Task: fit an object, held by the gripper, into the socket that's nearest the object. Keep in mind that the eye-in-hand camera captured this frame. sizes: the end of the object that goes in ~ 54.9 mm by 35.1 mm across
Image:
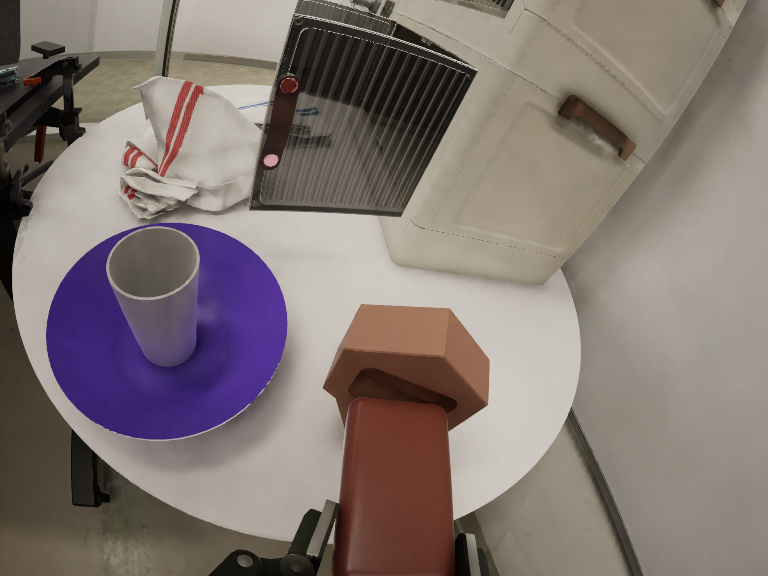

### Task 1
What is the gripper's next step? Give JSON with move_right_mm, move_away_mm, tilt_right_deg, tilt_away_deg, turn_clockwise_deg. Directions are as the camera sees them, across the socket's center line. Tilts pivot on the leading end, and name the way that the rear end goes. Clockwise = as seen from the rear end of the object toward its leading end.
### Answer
{"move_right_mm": 1.9, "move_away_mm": -1.9, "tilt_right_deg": -10, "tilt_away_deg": 1, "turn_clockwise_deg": 12}
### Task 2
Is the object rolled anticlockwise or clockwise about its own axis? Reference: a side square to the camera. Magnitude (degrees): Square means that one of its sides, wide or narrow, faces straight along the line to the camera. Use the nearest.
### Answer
11° clockwise
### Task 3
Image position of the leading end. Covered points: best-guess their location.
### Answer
(395, 410)
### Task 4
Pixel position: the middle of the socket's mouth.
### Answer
(401, 399)
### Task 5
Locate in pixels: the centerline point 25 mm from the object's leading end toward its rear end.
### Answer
(394, 450)
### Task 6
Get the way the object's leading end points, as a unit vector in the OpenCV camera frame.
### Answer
[0.04, -0.66, 0.75]
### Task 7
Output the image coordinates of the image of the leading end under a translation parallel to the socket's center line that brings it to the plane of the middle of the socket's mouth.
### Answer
(397, 399)
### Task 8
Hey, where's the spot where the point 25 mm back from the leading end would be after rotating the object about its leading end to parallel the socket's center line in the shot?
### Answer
(386, 449)
